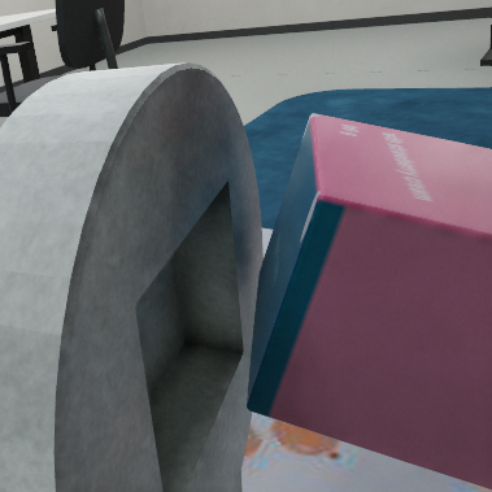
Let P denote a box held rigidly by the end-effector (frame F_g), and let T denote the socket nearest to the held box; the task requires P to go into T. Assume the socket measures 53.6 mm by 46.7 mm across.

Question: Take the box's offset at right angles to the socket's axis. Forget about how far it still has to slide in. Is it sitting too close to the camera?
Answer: No
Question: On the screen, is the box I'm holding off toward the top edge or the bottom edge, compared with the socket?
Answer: top
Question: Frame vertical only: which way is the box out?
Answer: Toward the top
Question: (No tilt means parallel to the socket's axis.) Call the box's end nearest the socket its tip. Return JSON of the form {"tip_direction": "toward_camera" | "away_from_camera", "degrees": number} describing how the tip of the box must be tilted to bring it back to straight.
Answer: {"tip_direction": "away_from_camera", "degrees": 18}
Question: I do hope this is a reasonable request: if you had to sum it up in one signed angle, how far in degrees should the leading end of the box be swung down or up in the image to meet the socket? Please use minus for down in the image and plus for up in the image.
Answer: -10°
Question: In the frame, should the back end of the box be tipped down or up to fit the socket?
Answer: up
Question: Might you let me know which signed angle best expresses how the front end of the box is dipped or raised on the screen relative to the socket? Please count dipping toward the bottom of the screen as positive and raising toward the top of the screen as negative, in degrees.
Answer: -10°
